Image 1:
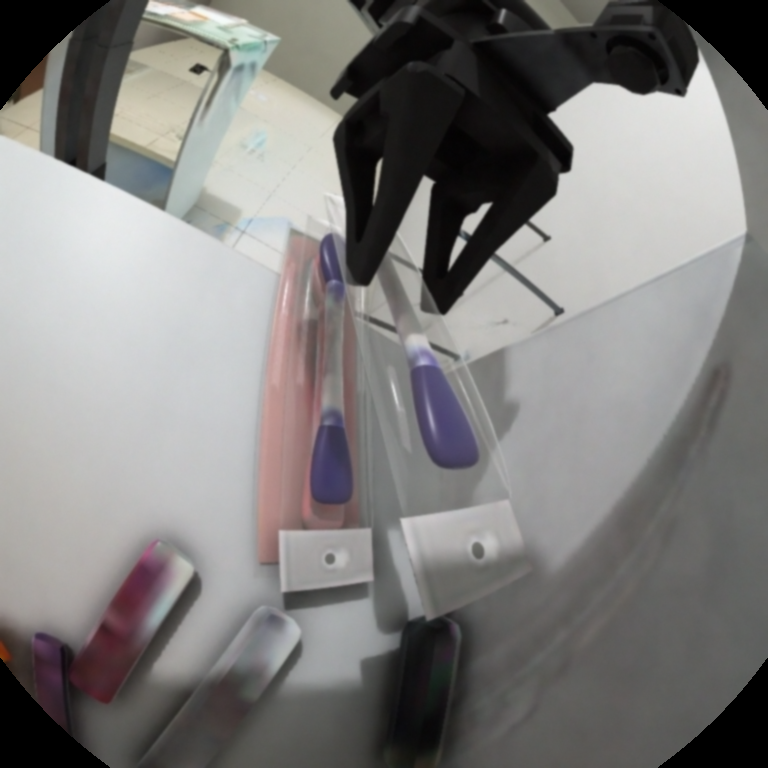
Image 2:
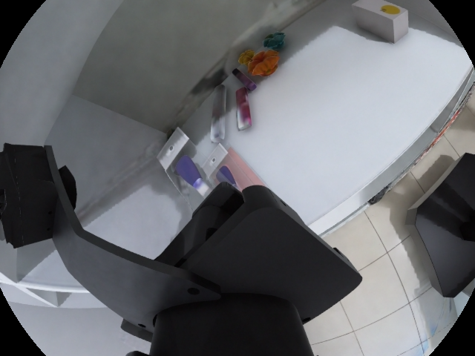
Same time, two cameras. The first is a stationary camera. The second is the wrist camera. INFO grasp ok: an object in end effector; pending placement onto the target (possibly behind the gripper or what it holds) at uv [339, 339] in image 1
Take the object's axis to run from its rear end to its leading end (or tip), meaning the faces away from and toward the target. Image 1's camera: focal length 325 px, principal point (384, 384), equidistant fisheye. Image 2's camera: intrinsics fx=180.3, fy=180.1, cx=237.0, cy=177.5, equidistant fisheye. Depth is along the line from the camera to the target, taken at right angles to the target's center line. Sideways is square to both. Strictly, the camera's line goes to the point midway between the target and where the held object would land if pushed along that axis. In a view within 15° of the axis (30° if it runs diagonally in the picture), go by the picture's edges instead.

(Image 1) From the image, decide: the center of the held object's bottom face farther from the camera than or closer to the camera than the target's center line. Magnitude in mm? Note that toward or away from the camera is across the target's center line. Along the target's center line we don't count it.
Closer, 6 mm

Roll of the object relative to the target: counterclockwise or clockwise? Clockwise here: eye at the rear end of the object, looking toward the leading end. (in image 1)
Counterclockwise

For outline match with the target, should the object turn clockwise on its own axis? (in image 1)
Yes

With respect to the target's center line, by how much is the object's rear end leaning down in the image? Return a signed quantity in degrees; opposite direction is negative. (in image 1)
-14

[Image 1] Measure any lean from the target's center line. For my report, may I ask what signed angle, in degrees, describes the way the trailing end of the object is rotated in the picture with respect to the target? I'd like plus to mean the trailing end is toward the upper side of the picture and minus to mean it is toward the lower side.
+14°
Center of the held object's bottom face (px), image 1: (395, 323)
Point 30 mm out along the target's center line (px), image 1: (379, 308)
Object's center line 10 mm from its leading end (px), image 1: (411, 304)
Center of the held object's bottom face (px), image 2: (218, 203)
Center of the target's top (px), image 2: (249, 213)
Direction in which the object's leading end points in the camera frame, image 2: [0.39, 0.11, 0.92]
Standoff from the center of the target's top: 37 mm
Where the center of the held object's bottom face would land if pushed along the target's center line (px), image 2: (242, 207)
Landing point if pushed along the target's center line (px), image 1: (342, 359)

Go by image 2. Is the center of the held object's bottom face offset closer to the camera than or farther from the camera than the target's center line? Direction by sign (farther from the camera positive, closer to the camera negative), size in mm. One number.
9

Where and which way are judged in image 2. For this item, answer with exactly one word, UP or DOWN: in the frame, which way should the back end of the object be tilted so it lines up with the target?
UP

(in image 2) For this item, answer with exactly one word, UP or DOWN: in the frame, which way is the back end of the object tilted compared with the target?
DOWN
